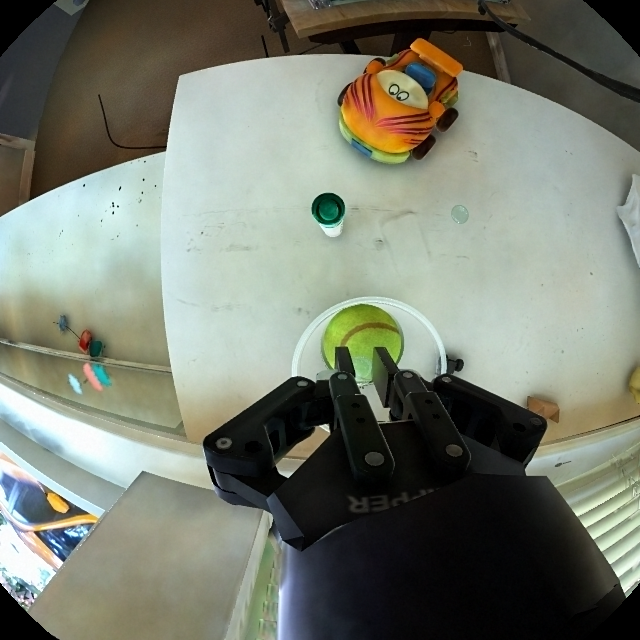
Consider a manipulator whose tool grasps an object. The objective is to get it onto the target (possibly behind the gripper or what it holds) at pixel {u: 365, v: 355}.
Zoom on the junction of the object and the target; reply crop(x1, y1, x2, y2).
crop(310, 300, 410, 400)
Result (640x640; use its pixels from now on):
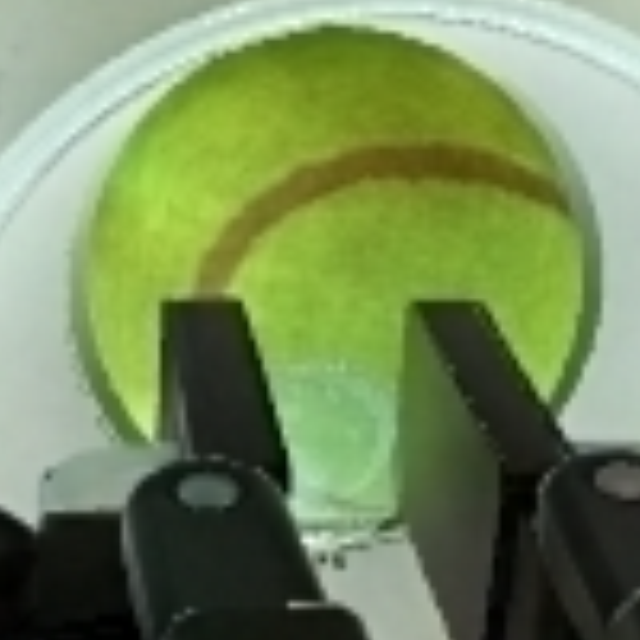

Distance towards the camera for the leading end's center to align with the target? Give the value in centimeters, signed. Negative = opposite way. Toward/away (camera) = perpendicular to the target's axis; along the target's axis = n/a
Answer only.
-0.28

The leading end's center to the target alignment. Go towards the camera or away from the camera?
away
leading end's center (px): (307,442)
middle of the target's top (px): (356,357)
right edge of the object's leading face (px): (405,418)
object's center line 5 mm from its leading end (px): (314,467)
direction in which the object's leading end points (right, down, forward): [-0.03, -0.33, 0.94]
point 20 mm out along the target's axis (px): (373,423)
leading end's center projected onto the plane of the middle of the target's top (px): (292,347)
